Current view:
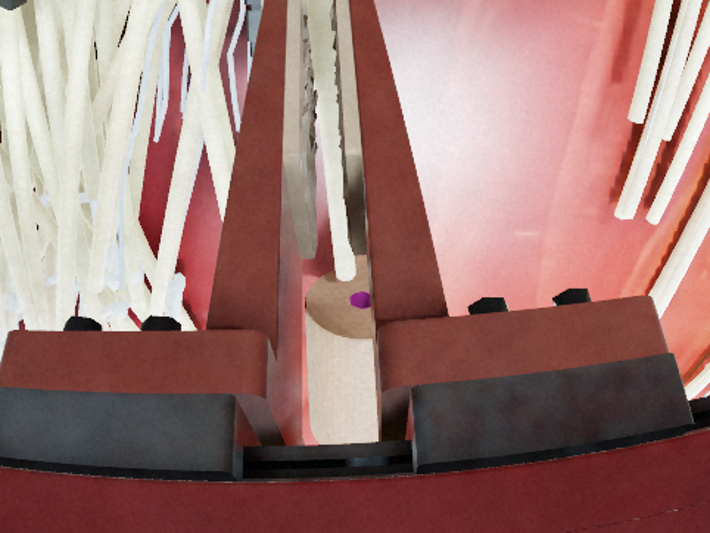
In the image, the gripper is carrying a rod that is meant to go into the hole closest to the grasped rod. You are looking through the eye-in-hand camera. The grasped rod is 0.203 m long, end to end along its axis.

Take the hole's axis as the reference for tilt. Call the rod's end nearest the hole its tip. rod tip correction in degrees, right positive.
-3
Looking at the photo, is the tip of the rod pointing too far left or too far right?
It's pointing too far right.
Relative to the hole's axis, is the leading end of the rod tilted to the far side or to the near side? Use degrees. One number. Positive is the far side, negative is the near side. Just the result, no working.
15
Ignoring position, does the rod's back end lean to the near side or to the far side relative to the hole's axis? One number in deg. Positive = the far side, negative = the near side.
-15
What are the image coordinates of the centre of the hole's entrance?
[362, 300]
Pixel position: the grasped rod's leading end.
[345, 273]
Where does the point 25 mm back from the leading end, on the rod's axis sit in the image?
[339, 204]
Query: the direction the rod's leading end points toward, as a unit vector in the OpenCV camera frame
[0.09, 0.73, 0.68]
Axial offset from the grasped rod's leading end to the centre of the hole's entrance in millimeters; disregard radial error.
8.6 mm
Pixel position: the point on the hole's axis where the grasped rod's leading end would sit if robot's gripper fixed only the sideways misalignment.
[363, 273]
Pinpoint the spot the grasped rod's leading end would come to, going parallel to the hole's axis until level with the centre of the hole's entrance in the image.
[345, 299]
